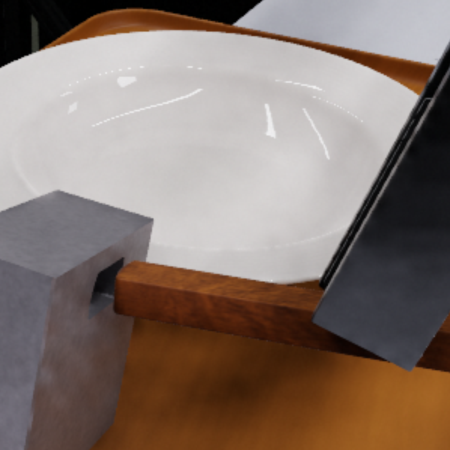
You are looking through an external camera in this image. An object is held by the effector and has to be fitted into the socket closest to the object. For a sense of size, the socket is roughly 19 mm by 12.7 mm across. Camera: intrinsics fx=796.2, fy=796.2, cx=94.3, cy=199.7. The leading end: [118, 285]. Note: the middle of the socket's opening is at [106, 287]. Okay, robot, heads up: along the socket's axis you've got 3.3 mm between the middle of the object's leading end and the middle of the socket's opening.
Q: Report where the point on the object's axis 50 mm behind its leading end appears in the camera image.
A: [319, 320]
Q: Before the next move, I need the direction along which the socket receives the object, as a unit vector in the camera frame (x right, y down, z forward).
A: [-0.89, -0.27, 0.37]
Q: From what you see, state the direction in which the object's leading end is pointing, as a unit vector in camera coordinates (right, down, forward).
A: [-0.95, -0.13, 0.29]
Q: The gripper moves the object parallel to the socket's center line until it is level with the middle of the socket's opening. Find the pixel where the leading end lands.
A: [107, 281]
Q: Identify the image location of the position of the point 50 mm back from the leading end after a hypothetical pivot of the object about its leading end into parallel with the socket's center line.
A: [311, 351]
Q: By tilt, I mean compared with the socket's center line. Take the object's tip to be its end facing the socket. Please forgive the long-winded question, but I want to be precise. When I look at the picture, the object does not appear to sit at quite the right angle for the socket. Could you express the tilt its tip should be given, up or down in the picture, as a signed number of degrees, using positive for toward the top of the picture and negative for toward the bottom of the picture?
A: +9°
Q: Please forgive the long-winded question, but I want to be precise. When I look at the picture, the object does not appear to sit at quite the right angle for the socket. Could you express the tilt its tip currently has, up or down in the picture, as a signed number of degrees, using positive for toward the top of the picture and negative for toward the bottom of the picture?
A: -9°
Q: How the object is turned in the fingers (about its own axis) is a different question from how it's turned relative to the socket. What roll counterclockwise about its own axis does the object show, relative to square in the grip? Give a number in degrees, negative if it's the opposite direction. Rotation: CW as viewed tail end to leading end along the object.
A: +1
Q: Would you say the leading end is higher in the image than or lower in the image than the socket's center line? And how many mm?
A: Higher, 2 mm
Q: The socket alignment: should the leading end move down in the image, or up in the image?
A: Down
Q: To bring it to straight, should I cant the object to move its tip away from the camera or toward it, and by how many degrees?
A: Tip away from the camera, 4°
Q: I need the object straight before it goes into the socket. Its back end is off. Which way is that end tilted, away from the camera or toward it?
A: Away from the camera.
